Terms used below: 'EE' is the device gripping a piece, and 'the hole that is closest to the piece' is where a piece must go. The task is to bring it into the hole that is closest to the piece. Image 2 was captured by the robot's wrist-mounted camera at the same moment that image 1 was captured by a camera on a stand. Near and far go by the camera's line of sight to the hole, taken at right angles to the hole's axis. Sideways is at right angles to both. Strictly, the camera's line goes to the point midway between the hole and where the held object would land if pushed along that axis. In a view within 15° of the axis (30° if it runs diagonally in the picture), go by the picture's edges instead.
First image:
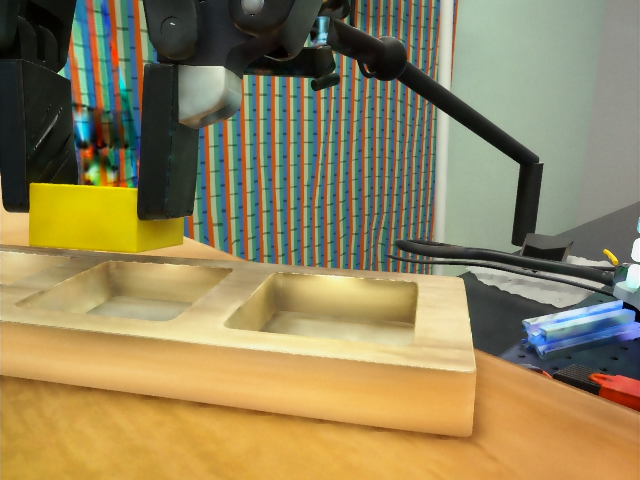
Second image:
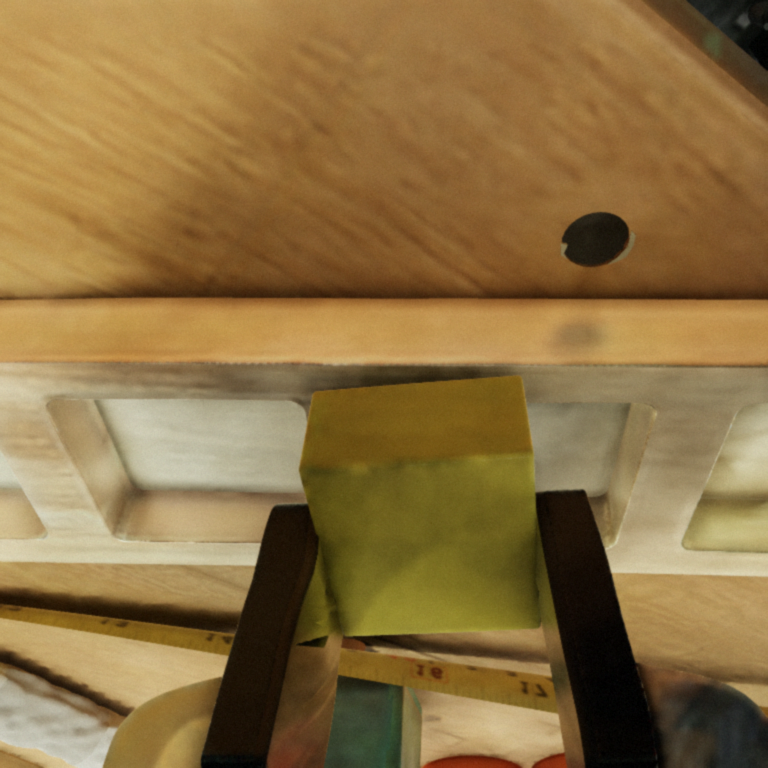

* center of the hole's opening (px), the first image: [134, 286]
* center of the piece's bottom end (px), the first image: [113, 245]
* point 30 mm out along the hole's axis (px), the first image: [125, 166]
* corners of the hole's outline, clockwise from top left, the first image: [8, 306], [109, 260], [235, 269], [170, 322]
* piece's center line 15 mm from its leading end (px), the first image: [115, 191]
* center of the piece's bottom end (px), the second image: [428, 471]
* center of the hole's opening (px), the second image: [508, 482]
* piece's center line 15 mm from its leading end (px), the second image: [427, 549]
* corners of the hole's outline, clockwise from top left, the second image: [379, 400], [657, 401], [614, 550], [390, 546]
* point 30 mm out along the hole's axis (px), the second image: [521, 663]
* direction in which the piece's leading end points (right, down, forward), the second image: [0.05, -0.58, 0.81]
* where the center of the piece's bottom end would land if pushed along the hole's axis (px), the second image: [428, 435]
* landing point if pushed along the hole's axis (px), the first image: [115, 269]

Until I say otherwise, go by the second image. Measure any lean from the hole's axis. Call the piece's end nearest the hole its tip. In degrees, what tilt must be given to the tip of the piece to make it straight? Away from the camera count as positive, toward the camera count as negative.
-10°

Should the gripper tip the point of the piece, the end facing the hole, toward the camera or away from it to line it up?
Toward the camera

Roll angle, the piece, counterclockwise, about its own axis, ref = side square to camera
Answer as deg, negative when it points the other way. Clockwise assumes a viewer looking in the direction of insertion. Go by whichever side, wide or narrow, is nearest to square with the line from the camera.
6

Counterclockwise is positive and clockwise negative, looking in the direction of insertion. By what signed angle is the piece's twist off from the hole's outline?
+6°

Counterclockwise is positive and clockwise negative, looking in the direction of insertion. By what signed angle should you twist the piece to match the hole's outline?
-6°

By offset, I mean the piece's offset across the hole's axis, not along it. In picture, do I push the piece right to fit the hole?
Yes

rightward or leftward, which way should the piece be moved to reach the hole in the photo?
rightward

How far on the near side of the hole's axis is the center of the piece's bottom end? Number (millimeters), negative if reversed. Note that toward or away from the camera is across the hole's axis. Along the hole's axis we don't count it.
12.0
